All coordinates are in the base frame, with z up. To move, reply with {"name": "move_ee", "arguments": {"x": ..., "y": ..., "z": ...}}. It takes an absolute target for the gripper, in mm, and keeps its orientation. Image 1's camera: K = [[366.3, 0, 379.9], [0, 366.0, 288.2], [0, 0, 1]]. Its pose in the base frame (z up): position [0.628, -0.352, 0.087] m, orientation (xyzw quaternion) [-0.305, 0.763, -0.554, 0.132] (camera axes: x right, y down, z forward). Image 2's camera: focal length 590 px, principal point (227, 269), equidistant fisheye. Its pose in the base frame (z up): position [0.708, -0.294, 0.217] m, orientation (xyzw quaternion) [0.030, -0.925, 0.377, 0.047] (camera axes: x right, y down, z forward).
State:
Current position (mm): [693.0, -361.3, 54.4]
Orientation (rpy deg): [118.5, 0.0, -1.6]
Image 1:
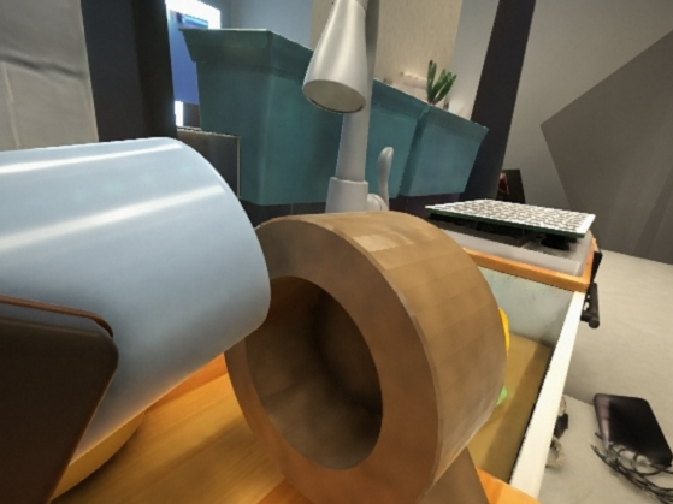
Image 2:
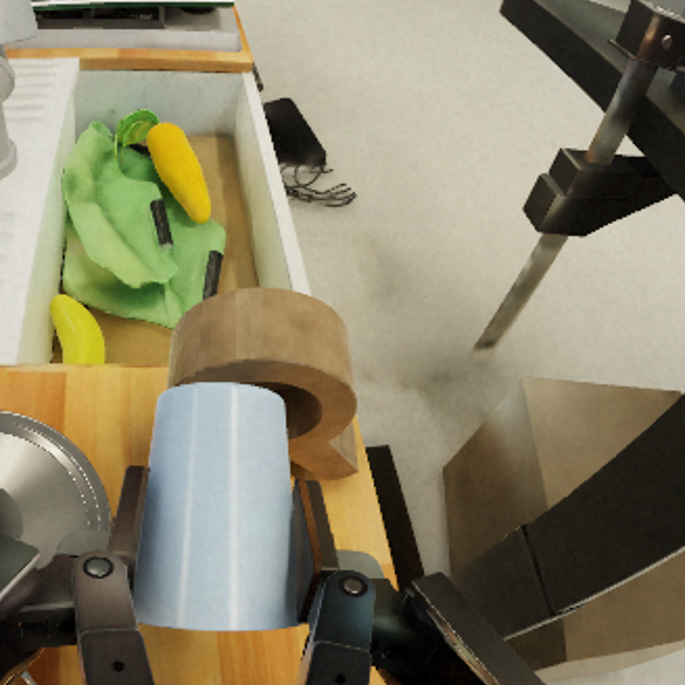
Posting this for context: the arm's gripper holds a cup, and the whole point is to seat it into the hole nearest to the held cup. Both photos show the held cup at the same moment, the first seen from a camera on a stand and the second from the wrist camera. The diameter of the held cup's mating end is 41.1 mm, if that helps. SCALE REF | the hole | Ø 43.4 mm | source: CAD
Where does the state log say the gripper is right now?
[693.0, -361.3, 54.4]
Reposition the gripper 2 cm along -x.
{"name": "move_ee", "arguments": {"x": 673.0, "y": -361.3, "z": 54.4}}
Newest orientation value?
[118.5, 0.0, -1.6]
